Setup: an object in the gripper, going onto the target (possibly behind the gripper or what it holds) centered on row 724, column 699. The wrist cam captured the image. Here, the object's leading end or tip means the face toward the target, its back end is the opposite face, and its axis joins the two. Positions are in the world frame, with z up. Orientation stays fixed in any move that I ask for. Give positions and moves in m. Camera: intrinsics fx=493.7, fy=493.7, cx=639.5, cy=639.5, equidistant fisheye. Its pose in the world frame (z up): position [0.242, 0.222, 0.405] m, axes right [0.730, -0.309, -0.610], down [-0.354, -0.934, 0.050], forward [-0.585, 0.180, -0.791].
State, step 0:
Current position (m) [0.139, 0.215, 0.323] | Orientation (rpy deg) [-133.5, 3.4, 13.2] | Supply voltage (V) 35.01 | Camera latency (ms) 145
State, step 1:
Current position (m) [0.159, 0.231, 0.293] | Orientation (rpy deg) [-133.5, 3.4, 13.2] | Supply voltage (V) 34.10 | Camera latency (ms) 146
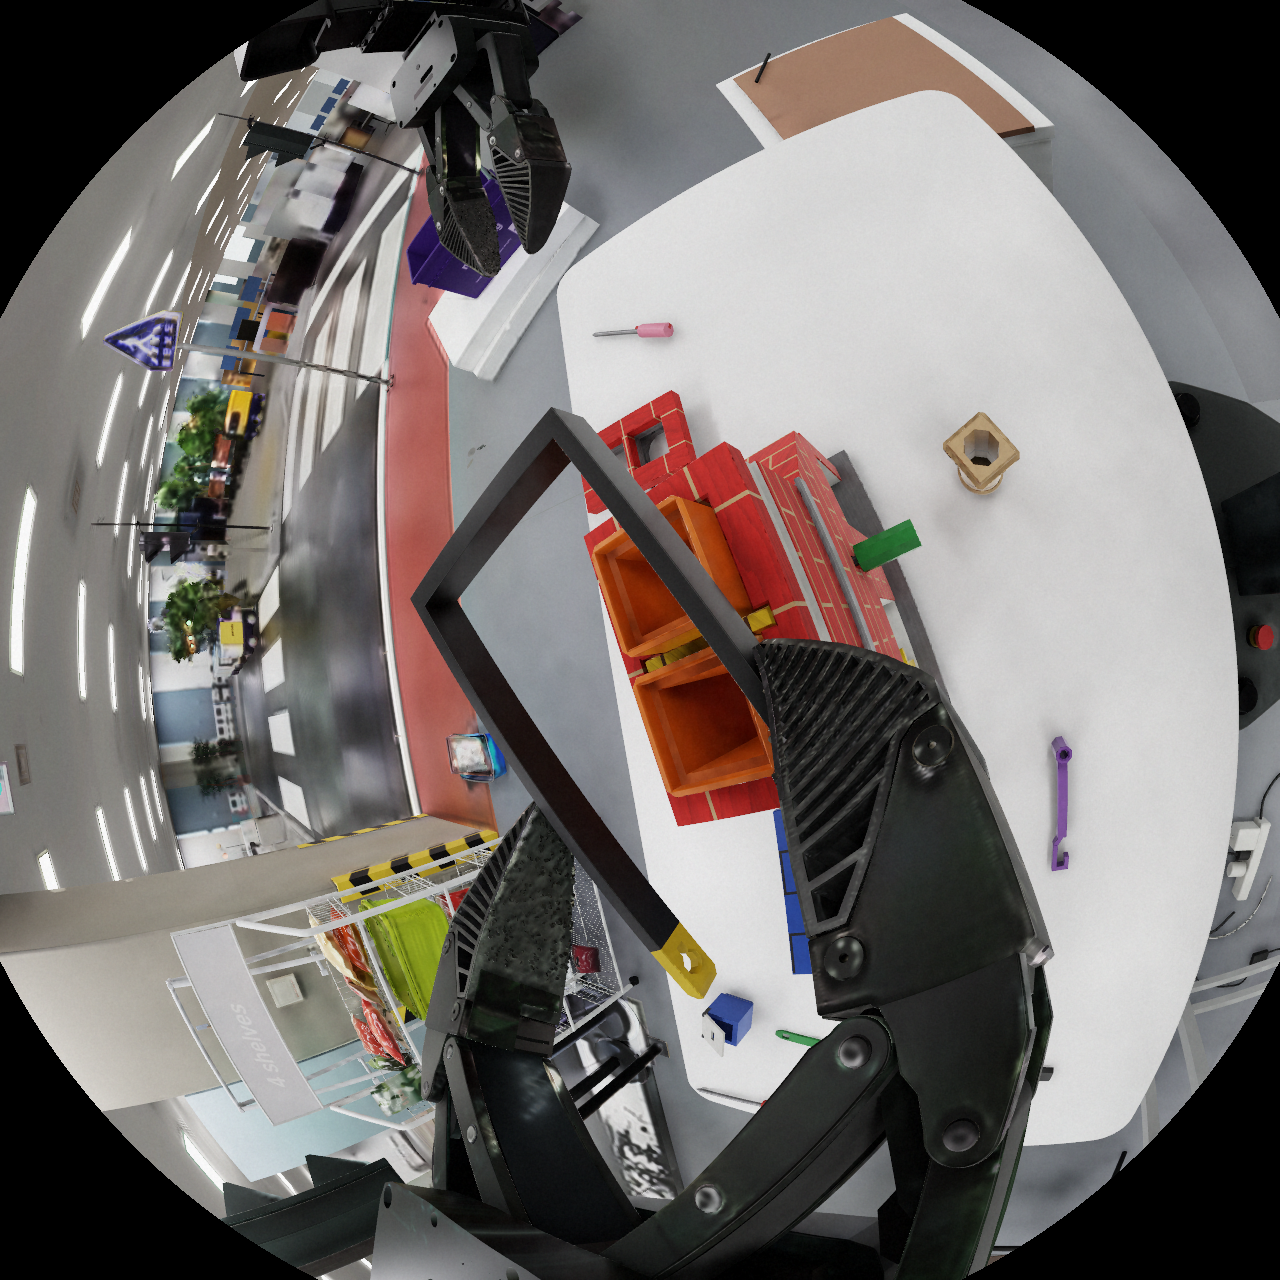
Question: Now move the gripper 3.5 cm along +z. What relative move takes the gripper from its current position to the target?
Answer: [0.000, 0.000, 0.035]

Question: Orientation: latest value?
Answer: [-133.5, 3.4, 13.2]

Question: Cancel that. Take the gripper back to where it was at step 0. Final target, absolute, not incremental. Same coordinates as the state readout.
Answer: [0.139, 0.215, 0.323]
